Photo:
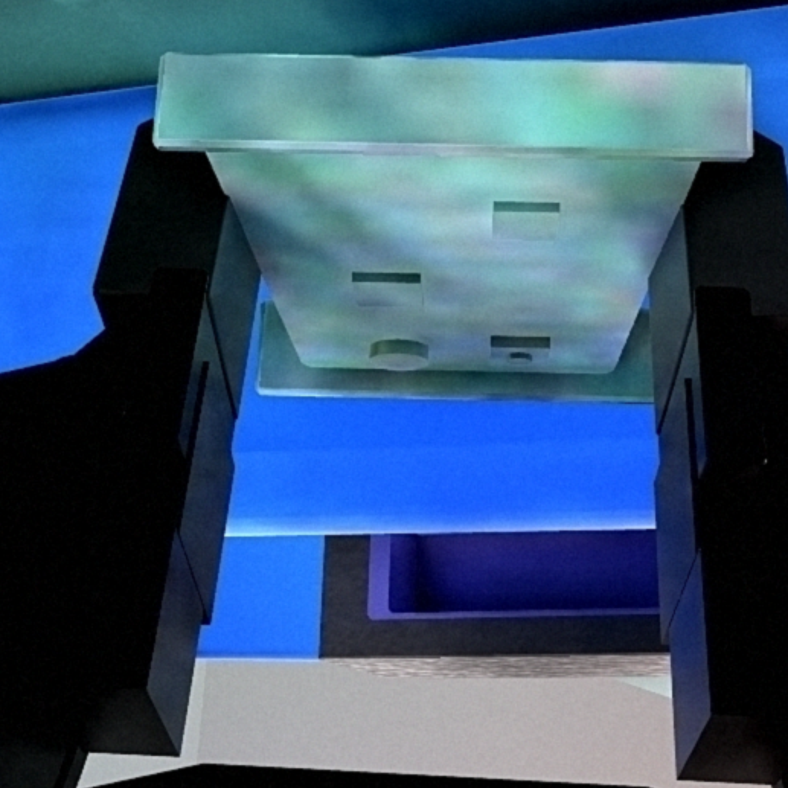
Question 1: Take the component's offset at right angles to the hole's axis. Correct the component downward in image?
Yes
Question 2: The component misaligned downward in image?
No
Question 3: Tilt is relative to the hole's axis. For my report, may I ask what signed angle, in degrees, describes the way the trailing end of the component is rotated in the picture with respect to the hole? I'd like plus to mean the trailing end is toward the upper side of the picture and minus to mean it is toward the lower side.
-3.6°
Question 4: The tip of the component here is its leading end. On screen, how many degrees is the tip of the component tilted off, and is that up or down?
3.6°, up
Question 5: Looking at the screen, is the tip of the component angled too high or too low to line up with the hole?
Too high
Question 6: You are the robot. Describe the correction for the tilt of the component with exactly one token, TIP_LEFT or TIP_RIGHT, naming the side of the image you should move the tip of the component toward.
TIP_RIGHT
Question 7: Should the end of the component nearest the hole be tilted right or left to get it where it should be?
right
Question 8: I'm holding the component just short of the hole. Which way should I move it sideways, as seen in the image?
Right.
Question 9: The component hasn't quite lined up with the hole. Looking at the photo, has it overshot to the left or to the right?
It has overshot to the left.
